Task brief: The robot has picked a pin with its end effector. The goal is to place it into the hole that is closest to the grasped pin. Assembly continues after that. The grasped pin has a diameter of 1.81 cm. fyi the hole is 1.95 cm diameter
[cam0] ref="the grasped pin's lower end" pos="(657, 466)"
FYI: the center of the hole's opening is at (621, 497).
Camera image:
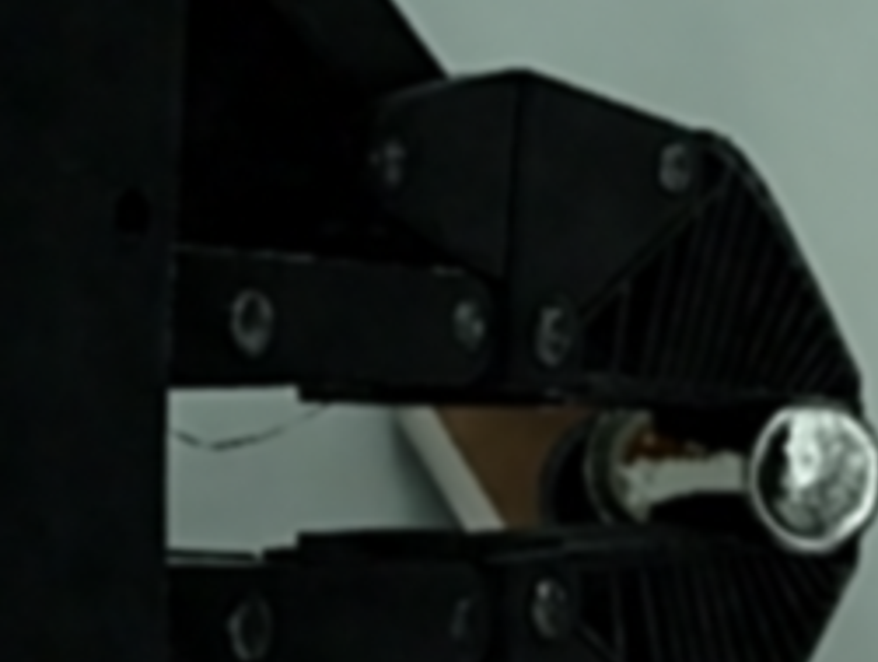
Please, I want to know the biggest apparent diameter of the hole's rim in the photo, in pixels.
143
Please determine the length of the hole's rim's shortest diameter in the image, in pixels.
133
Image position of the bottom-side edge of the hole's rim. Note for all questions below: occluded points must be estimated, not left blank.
(621, 569)
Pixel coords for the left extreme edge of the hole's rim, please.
(553, 497)
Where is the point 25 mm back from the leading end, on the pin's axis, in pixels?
(708, 469)
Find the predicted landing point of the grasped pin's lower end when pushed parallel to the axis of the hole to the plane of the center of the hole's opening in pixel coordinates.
(593, 467)
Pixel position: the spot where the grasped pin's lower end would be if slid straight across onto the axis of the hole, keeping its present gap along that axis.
(688, 500)
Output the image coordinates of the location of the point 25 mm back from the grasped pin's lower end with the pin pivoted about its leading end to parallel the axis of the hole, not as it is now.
(715, 464)
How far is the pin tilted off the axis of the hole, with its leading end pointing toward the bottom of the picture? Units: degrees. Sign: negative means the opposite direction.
-1
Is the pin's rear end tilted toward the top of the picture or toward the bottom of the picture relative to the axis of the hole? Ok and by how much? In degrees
1° down
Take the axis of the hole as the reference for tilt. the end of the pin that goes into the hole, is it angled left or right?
right
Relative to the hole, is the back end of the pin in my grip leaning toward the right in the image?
No
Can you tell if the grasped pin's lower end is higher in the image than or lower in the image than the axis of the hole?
higher
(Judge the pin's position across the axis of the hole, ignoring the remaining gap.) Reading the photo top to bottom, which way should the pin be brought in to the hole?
Toward the bottom
